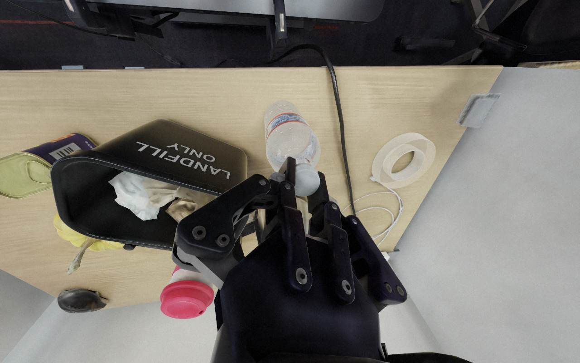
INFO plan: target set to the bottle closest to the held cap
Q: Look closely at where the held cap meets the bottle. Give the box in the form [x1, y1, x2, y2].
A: [270, 130, 370, 230]
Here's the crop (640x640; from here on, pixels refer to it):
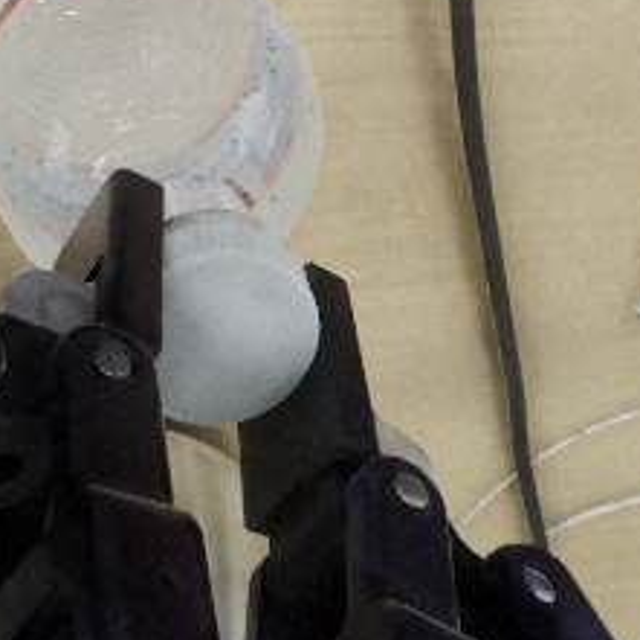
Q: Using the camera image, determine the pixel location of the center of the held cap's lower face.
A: (206, 301)
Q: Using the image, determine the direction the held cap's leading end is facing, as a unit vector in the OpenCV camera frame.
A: [-0.09, -0.47, 0.88]
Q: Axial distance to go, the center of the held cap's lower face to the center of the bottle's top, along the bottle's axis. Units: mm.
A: 10.9 mm
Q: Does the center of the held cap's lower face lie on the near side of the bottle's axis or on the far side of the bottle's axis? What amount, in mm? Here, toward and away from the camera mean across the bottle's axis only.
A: 1.7 mm to the near side
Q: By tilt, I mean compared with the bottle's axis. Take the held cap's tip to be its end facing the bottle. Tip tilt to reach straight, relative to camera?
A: 8° toward the camera.
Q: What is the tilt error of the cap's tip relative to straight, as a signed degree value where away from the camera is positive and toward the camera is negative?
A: +8°
